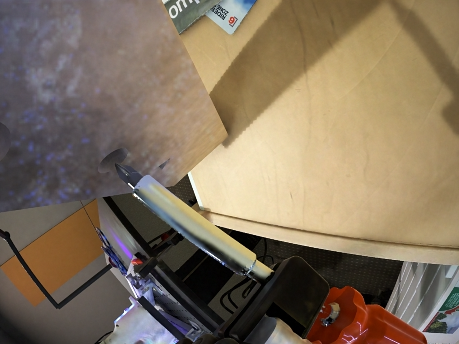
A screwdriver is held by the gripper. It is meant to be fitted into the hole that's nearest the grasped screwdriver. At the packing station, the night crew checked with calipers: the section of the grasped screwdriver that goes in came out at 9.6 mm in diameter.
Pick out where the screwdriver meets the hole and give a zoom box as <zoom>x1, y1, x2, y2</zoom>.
<zoom>50, 120, 180, 250</zoom>
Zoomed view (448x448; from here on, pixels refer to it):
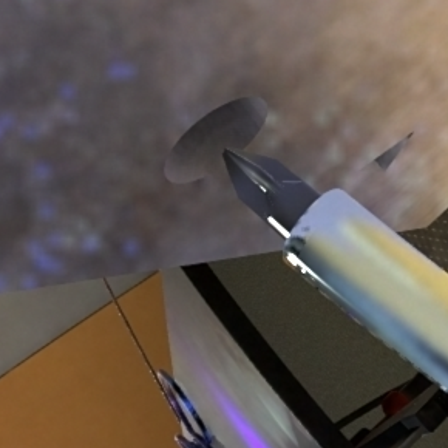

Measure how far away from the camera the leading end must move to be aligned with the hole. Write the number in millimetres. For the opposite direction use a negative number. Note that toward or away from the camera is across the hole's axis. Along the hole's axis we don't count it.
0

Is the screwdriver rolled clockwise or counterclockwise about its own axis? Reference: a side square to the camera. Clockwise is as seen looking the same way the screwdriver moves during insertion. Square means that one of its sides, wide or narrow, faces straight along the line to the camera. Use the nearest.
Counterclockwise

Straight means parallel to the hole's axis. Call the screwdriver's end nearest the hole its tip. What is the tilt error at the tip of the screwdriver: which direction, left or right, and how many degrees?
Left, 12.1°

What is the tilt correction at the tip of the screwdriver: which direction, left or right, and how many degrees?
Right, 12.1°

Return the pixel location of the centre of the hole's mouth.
(216, 141)

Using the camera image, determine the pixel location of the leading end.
(225, 150)

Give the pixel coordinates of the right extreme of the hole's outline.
(266, 103)

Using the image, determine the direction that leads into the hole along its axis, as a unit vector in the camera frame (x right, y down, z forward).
[-0.66, -0.75, 0.06]

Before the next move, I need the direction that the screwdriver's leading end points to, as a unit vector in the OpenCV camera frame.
[-0.80, -0.60, 0.00]

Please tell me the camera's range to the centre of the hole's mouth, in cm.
8.8 cm

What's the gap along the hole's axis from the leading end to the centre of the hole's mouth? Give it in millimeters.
2 mm

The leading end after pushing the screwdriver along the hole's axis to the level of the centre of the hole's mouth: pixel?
(217, 139)
